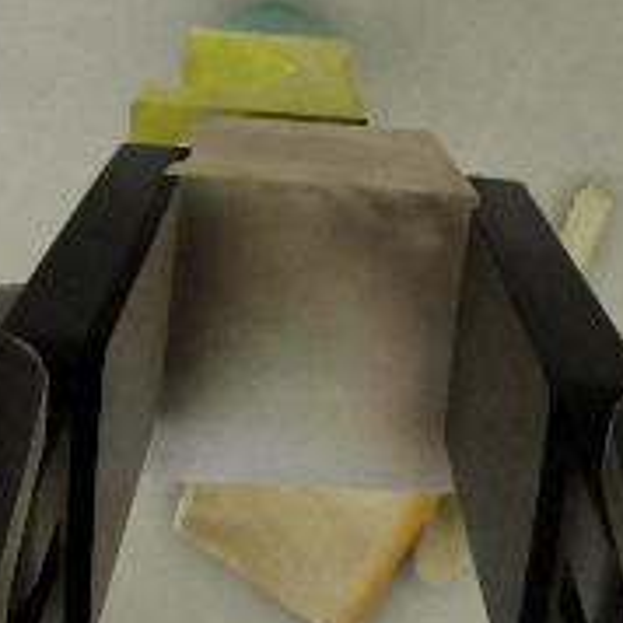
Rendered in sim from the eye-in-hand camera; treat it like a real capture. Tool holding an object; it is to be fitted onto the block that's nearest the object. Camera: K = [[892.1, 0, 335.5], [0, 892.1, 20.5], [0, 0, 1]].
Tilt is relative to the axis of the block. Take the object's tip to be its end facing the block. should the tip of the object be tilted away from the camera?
no
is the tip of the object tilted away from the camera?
yes
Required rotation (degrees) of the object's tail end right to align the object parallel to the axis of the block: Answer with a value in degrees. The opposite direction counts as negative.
-0.2
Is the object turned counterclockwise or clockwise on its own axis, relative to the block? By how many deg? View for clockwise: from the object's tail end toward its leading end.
Clockwise, 0.1 degrees
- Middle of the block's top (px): (242, 224)
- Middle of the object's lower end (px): (306, 237)
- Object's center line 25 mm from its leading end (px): (309, 323)
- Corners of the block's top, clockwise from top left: (129, 100), (370, 118), (349, 342), (117, 327)
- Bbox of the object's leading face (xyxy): [179, 112, 433, 357]
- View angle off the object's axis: 18.1 degrees
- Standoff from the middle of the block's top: 4.1 mm
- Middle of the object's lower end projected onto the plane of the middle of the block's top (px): (306, 224)
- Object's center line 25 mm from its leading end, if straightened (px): (306, 339)
